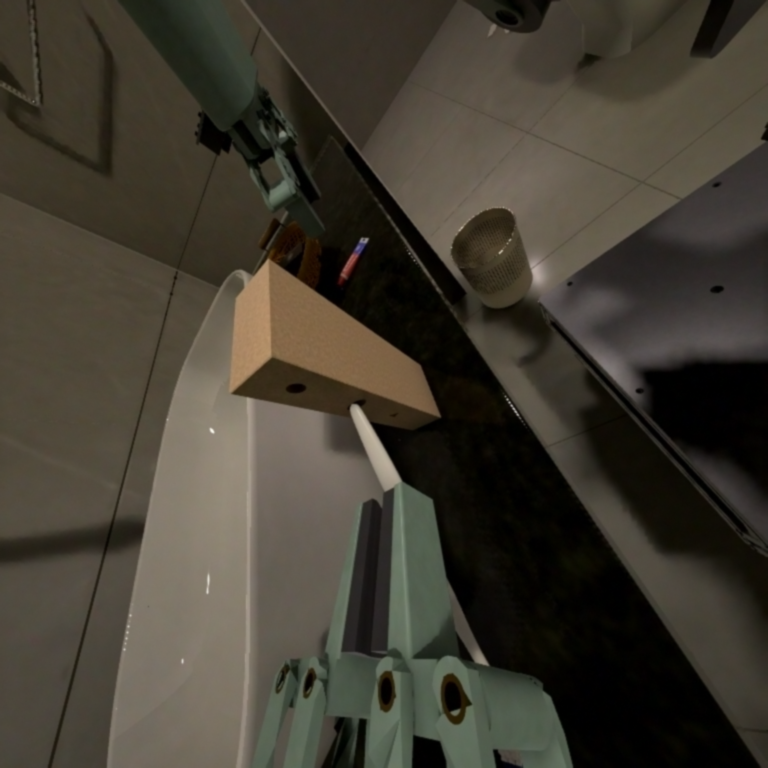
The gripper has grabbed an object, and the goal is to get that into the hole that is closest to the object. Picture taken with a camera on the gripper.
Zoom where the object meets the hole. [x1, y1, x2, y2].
[300, 350, 430, 480]
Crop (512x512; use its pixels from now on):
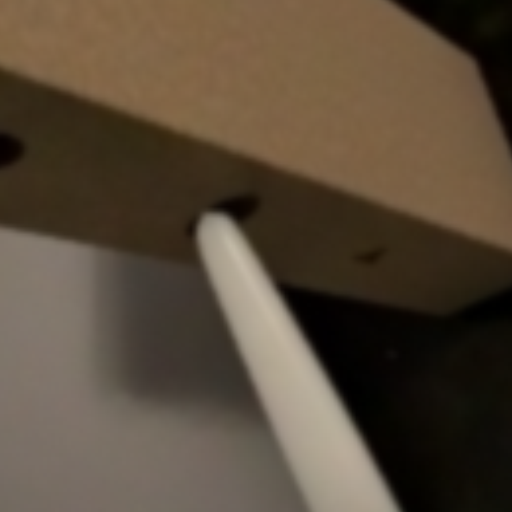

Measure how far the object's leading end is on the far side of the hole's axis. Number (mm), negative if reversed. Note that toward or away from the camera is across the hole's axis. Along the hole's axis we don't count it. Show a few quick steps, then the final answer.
Leading end at [206, 214], hole at [223, 216]
Gap along the axis ≈ 1.0 mm
Pushed straight in, it lands at [205, 208]
Its miss has a component of 12.2 px towards the camera
Scale that way ≈ 2.83 px/mm
Offset = 12.2 / 2.83 = 4.3 mm
So: -4.3

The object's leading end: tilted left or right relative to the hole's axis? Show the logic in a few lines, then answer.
Leading end at [206, 214]
30 mm back along its center line: [302, 407]
If it were straight, that would be at [250, 423]
The difference has a component of 55.4 px right
At about 7.62 px/mm, that's 55.4 / 7.62 = 7.3 mm
Its rear end leans asin(7.3 / 30) = 14° that way, so its leading end points left
So: left

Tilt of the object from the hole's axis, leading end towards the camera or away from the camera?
towards
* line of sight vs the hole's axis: 66°
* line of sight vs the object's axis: 79°
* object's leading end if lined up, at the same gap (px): [224, 222]
